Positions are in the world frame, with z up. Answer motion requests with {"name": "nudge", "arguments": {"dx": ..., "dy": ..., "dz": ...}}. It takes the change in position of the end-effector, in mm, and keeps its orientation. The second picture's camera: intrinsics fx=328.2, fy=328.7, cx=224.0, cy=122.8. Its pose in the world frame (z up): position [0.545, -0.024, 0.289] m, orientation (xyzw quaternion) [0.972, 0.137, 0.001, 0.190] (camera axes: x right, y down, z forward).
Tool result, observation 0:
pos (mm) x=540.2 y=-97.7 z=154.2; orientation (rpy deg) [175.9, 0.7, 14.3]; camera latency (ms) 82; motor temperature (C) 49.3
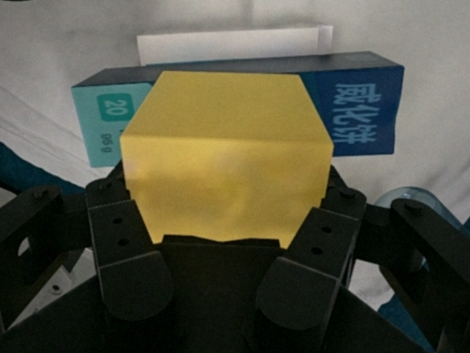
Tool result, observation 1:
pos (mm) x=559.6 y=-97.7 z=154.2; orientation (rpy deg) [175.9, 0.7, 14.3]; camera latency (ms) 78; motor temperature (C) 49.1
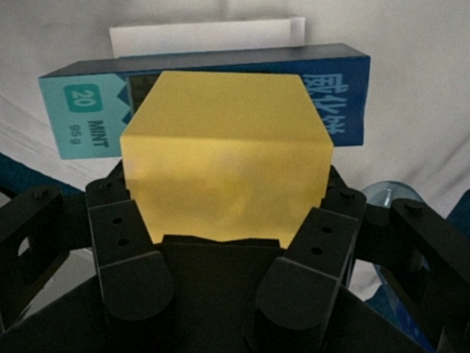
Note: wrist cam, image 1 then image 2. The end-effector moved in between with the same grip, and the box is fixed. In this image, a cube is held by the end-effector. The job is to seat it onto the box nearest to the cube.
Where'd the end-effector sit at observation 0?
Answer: x=540.2 y=-97.7 z=154.2
